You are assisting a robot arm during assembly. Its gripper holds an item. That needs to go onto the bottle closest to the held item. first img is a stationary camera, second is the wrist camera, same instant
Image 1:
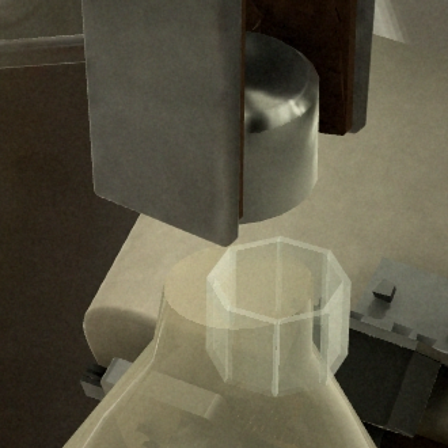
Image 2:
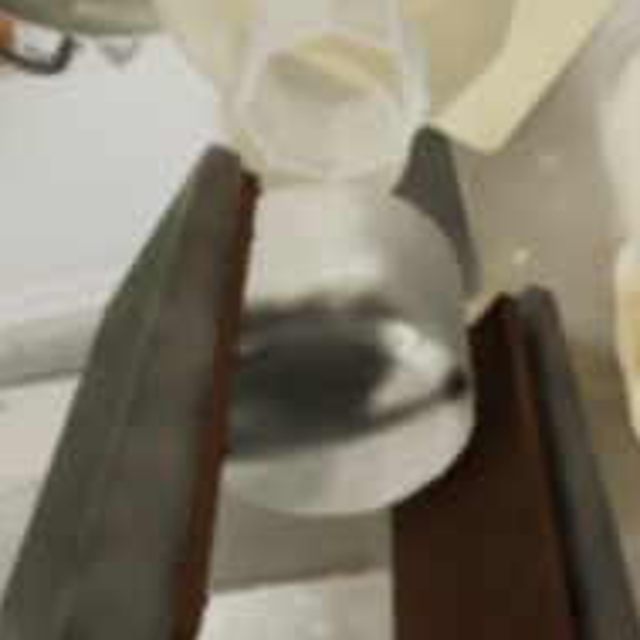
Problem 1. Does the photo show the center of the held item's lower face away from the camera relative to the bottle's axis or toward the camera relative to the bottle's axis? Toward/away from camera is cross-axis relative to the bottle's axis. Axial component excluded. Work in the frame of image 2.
away

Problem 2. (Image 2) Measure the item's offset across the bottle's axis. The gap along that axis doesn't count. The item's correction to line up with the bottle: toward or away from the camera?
Toward
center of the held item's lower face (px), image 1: (228, 171)
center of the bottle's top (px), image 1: (279, 278)
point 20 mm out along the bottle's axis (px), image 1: (281, 185)
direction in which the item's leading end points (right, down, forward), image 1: [0.06, 0.78, 0.62]
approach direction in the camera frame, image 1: [0.04, 0.78, 0.62]
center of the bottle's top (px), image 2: (331, 106)
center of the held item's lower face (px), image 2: (328, 284)
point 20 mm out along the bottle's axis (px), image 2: (326, 210)
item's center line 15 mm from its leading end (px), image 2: (324, 391)
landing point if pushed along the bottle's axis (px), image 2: (333, 163)
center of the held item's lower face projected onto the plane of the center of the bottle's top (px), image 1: (226, 276)
